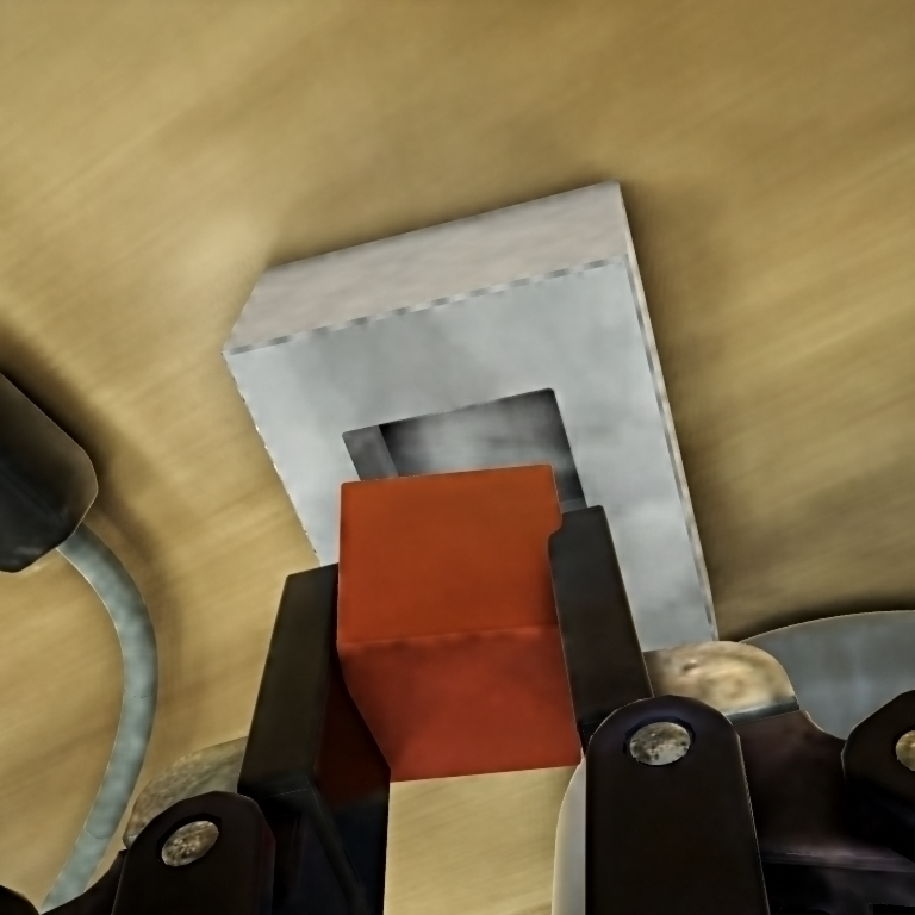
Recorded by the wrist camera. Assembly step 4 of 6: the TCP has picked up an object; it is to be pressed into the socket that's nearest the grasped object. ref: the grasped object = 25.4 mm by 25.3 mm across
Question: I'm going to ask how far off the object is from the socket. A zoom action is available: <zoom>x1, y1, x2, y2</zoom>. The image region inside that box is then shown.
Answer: <zoom>160, 260, 670, 770</zoom>
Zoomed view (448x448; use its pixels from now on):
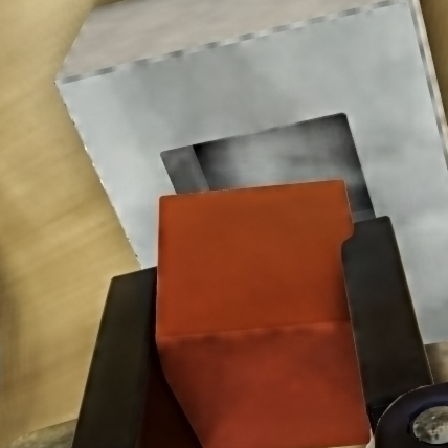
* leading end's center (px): [258, 251]
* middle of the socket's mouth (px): [277, 209]
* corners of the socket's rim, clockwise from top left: [158, 152], [345, 111], [389, 263], [218, 293]
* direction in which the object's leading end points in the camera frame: [-0.06, -0.65, 0.76]
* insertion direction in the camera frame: [0.08, -0.56, 0.82]
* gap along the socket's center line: 10.1 mm
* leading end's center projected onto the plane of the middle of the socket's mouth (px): [263, 209]
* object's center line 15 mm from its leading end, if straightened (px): [248, 323]
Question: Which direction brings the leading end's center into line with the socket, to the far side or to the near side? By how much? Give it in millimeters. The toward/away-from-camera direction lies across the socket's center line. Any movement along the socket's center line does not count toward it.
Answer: 0.4 mm to the near side
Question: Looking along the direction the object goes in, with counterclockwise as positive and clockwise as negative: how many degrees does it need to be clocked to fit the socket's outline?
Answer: 13°
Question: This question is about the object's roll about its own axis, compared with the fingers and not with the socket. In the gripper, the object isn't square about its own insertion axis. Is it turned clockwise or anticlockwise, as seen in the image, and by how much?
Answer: clockwise, 11°
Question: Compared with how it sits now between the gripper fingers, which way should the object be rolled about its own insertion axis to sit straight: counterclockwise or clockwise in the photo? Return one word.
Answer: counterclockwise
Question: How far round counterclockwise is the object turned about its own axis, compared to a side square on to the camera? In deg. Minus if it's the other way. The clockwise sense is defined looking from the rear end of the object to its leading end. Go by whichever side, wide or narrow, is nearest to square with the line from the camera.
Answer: 1
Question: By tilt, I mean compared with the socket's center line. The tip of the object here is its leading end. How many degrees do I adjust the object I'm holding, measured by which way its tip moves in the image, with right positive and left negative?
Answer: 9°
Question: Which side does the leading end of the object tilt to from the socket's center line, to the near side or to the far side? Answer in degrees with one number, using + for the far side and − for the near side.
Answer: -6
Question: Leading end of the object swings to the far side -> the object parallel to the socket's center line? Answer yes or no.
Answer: yes
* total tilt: 10 degrees
